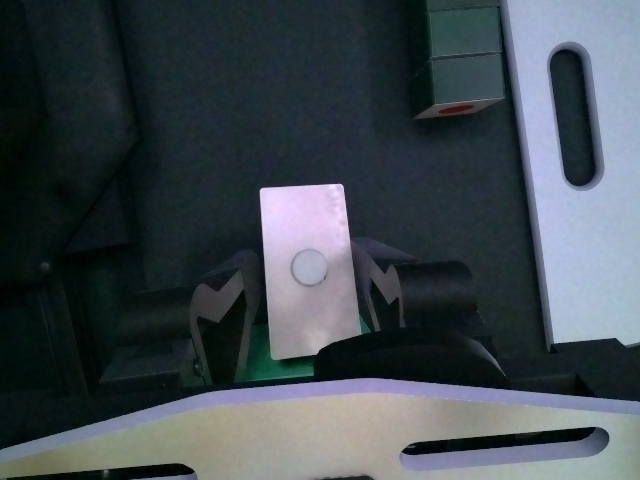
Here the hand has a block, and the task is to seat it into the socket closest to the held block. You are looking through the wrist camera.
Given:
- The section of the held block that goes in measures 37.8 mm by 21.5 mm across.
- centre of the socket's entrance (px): (313, 356)
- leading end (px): (314, 353)
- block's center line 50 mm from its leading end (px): (305, 237)
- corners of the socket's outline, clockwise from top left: (266, 351), (357, 341), (366, 361), (262, 372)
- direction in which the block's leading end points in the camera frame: [0.08, 0.99, -0.13]
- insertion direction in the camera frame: [0.09, 0.99, 0.07]
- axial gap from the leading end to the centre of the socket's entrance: 2 mm
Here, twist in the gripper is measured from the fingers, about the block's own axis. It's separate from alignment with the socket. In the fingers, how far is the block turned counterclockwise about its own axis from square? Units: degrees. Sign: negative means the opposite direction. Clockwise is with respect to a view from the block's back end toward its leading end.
7
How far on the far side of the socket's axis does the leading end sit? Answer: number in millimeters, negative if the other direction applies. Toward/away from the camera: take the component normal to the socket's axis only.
-3
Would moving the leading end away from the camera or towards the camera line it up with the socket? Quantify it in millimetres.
away, 3 mm
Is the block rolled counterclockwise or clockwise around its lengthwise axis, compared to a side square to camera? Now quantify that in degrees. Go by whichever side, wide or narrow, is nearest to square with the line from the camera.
counterclockwise, 5 degrees
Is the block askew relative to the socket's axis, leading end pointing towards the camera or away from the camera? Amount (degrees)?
towards, 12 degrees
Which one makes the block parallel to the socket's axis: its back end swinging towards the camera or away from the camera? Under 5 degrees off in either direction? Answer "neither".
towards
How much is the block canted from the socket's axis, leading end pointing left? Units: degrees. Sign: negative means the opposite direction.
1
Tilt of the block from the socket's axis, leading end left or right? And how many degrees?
left, 1 degree
